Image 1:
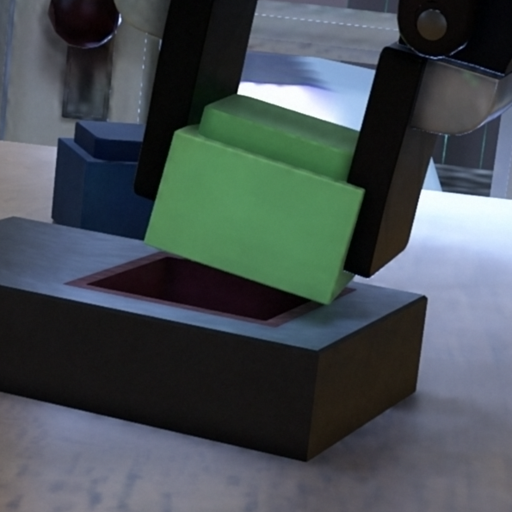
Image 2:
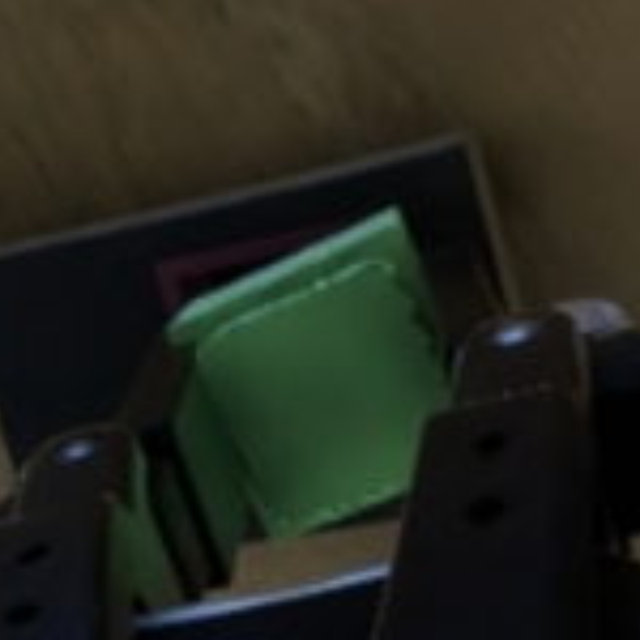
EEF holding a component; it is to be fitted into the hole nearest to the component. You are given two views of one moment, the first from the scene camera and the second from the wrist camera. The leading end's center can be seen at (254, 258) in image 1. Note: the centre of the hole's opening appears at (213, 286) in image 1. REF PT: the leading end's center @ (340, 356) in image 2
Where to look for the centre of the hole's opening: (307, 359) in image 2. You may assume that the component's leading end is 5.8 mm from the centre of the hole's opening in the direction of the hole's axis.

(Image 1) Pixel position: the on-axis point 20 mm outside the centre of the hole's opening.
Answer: (226, 169)
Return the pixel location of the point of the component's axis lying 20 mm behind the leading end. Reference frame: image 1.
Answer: (288, 144)
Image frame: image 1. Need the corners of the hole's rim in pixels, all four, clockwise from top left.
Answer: (84, 284), (167, 256), (337, 289), (265, 321)
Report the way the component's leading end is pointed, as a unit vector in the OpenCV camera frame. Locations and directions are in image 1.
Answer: [-0.27, 0.93, 0.24]
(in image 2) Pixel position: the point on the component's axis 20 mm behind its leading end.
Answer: (333, 391)
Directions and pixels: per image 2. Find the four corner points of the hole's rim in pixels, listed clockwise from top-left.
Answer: (175, 277), (386, 228), (442, 438), (234, 476)
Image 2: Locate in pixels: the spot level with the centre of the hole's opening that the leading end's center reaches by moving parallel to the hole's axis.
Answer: (348, 344)
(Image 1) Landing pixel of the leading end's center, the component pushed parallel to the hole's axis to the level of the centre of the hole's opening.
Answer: (251, 292)
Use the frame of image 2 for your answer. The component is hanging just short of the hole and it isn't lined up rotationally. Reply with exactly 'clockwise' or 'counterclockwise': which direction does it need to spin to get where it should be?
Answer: clockwise
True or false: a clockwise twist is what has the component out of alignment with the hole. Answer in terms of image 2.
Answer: False
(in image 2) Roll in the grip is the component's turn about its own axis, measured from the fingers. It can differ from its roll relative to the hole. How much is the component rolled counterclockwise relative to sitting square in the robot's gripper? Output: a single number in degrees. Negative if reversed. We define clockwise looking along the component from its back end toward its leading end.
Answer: 9
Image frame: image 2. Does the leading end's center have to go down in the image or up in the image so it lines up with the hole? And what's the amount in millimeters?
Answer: Down, 3 mm
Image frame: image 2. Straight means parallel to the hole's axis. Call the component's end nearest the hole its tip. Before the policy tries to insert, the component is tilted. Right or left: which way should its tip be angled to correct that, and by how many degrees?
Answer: Right, 8 degrees
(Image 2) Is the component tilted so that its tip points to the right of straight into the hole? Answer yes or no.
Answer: no
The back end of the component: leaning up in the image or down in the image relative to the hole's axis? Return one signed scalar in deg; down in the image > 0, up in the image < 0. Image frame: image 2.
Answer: -5
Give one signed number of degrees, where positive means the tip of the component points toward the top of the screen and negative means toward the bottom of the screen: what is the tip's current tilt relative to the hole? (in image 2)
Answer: -5
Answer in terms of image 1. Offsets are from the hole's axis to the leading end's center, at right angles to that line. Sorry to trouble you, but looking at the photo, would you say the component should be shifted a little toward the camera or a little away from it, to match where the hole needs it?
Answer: away
